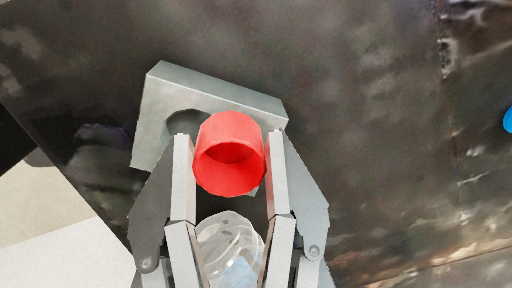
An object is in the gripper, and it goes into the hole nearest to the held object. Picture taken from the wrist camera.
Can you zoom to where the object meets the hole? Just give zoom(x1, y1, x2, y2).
zoom(120, 30, 370, 280)
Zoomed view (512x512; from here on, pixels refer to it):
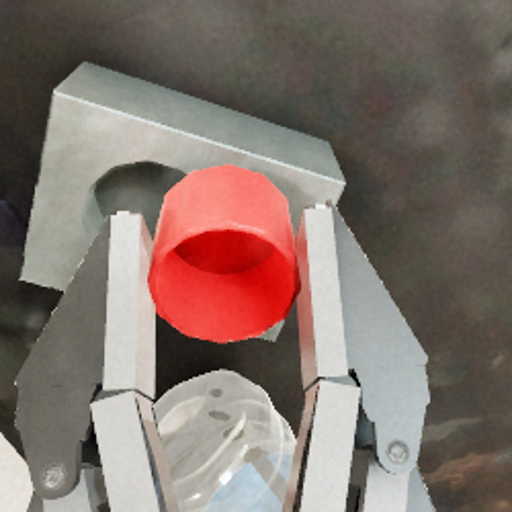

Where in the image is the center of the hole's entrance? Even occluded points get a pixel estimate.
[148, 221]

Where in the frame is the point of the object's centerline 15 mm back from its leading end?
[225, 253]

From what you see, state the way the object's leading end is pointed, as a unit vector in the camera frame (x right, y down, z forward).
[-0.08, -0.54, 0.84]

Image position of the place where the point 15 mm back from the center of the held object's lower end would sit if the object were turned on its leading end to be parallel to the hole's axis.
[224, 250]

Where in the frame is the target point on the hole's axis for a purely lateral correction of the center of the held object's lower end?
[145, 234]

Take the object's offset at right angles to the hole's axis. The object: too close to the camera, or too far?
Too close

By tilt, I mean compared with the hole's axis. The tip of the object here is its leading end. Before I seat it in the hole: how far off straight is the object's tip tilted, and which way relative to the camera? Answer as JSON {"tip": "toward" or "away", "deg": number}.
{"tip": "toward", "deg": 4}

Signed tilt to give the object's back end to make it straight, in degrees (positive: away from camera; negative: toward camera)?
-4°

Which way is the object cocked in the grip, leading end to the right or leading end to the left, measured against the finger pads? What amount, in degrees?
0°

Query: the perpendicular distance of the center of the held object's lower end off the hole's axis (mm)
22.1

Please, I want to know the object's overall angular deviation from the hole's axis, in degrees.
4
